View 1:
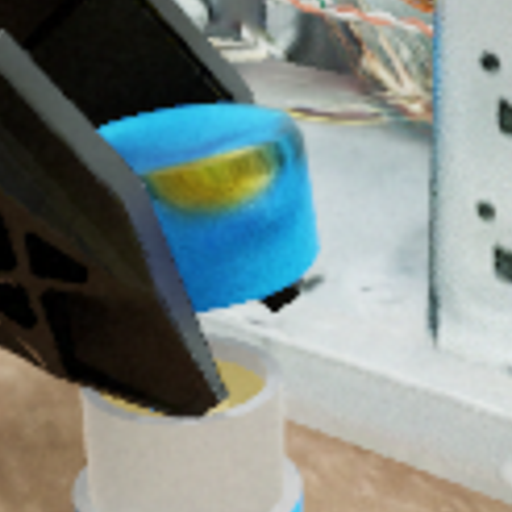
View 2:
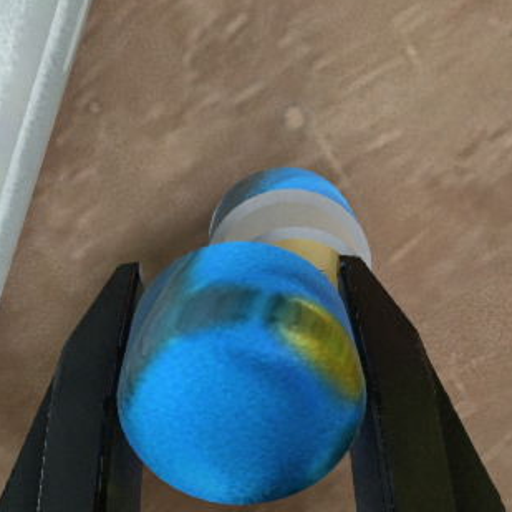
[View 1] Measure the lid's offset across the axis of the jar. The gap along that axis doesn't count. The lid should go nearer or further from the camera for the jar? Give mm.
Nearer, 8.8 mm.
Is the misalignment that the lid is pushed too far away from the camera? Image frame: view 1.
Yes
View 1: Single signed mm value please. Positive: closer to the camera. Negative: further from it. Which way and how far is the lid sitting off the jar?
-8.8
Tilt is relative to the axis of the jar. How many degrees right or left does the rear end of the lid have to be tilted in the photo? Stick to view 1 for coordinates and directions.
7° right.
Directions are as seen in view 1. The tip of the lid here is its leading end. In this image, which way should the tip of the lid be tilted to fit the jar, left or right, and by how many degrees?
Left, 7 degrees
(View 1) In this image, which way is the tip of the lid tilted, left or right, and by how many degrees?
Right, 7 degrees
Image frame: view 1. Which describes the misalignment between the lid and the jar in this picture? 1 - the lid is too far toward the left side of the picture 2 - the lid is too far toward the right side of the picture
2
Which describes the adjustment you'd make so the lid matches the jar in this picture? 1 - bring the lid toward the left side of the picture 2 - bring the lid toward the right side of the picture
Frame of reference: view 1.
1
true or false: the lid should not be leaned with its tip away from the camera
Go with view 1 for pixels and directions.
false
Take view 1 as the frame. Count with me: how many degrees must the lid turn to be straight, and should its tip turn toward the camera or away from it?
2 degrees, away from the camera.
